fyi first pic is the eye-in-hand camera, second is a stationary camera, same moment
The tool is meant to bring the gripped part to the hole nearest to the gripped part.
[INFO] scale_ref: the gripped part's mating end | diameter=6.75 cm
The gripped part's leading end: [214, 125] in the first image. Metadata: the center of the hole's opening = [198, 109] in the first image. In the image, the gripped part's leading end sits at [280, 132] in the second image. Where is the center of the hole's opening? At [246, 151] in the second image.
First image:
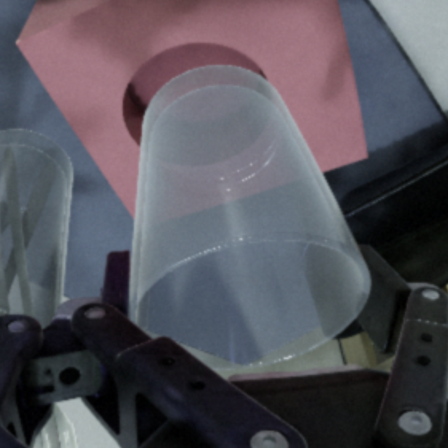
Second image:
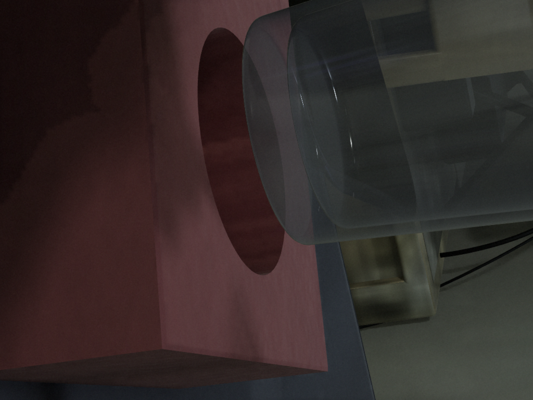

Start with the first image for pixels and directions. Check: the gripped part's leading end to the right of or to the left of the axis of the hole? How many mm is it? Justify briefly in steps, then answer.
Leading end at [214, 125], hole at [198, 109]
Gap along the axis ≈ 8.7 mm
Pushed straight in, it lands at [212, 114]
Its miss has a component of 13.5 px right
Scale that way ≈ 2.19 px/mm
Offset = 13.5 / 2.19 = 6.2 mm
Answer: Right, 6.2 mm
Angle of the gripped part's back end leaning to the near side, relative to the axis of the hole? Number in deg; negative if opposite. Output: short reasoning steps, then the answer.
If it were straight, the gripped part would be seen about 37° from end-on
It's seen about 37° from end-on
Its back end leans 37 - 37 = 0°
Answer: 0
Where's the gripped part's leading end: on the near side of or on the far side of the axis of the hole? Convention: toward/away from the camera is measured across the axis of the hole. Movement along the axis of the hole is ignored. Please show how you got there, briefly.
The first image: leading end at [214, 125], hole at [198, 109]
The second image: leading end at [280, 132], hole at [246, 151]
Let g be the gap along the axis, d the offset away from the first image's camera, and s the offset to the right in the first image
s ≈ 6.2 mm
In the first image it looks 8.3 mm out along the axis: 0.58 g + 0.82 d - 0.02 s = 8.3
In the second image it looks 10.3 mm out along the axis: 0.95 g + 0.26 d + 0.15 s = 10.3
Solving: g = 8.7 mm, d = 4.1 mm
Answer: Far side
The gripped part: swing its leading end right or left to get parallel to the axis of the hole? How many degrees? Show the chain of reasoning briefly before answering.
Leading end at [214, 125]
50 mm back along its center line: [231, 206]
If it were straight, that would be at [229, 207]
The difference has a component of 2.1 px right
At about 2.71 px/mm, that's 2.1 / 2.71 = 0.8 mm
Its back end leans asin(0.8 / 50) = 1° that way, so its leading end points left
Answer: Right, 1°
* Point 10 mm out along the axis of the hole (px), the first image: [200, 122]
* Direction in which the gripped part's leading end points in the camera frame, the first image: [-0.02, -0.67, 0.74]
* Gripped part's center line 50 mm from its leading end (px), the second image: [459, 94]
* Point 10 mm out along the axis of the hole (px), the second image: [280, 144]
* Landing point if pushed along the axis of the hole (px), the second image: [250, 138]
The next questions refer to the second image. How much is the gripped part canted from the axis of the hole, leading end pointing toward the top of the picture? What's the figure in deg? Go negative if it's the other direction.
-1
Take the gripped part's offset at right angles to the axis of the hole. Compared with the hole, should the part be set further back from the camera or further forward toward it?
Further forward
